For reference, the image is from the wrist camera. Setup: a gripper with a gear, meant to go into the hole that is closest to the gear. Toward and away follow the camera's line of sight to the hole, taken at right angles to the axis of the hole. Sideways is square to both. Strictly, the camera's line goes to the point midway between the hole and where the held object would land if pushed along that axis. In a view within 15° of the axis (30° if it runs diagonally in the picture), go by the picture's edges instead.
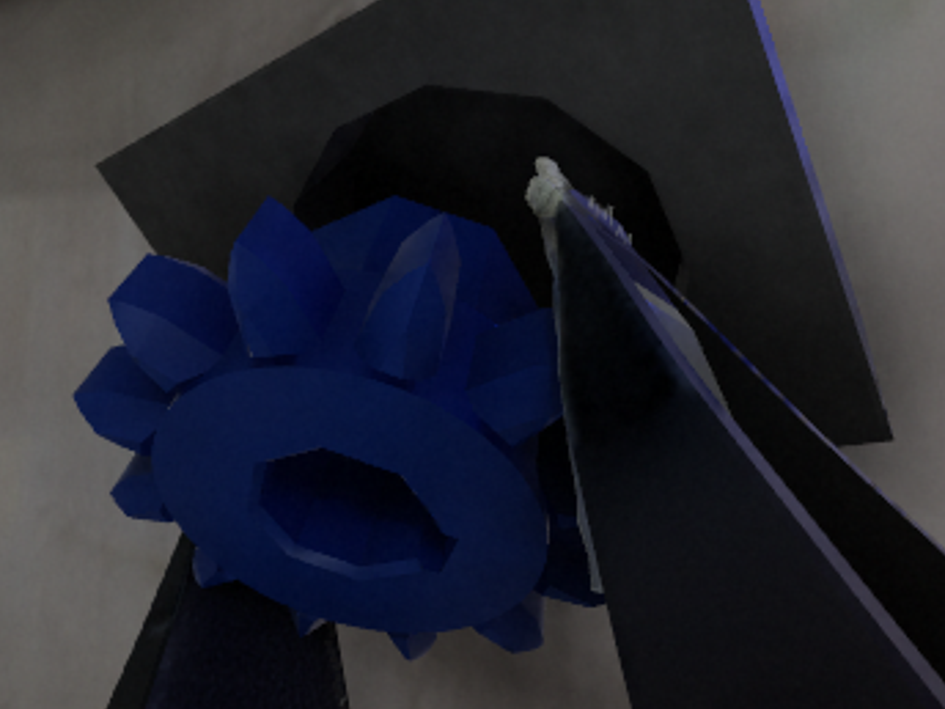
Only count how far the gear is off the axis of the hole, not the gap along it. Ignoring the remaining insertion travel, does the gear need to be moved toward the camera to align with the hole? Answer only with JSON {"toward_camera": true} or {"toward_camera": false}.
{"toward_camera": true}
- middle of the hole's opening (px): x=472, y=282
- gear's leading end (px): x=412, y=302
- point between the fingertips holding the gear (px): x=393, y=367
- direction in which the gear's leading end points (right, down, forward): [0.23, -0.59, 0.78]
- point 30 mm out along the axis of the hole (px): x=376, y=466
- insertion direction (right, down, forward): [0.36, -0.52, 0.77]
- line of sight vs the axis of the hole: 35 deg
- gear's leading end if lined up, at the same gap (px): x=462, y=301
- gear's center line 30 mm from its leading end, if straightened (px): x=293, y=495
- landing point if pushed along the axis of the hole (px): x=424, y=284
